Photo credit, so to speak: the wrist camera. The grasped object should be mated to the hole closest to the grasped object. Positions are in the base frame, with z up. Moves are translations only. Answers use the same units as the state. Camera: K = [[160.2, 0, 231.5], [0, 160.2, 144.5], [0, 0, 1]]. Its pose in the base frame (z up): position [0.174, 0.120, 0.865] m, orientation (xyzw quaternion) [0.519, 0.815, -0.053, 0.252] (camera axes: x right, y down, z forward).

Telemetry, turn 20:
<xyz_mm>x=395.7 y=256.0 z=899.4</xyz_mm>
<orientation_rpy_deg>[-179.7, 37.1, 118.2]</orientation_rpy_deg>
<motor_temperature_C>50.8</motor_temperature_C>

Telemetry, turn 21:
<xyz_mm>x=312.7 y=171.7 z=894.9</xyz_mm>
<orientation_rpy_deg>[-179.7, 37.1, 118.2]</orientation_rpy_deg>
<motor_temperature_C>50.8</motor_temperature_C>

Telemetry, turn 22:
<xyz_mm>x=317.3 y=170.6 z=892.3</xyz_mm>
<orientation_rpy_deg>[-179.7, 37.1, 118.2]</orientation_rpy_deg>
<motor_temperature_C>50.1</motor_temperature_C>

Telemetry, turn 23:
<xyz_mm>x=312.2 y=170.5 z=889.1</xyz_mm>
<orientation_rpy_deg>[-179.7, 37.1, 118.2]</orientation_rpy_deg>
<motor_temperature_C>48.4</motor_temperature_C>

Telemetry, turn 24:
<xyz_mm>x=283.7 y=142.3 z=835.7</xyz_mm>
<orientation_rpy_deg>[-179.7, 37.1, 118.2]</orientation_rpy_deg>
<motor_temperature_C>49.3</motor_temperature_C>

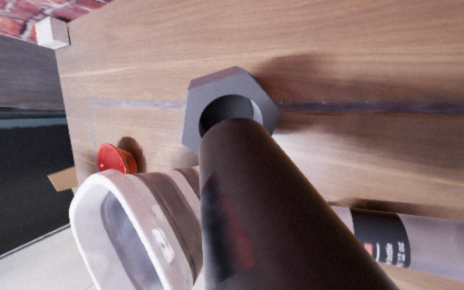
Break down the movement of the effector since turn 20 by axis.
x=-112.0 y=-113.7 z=-63.7
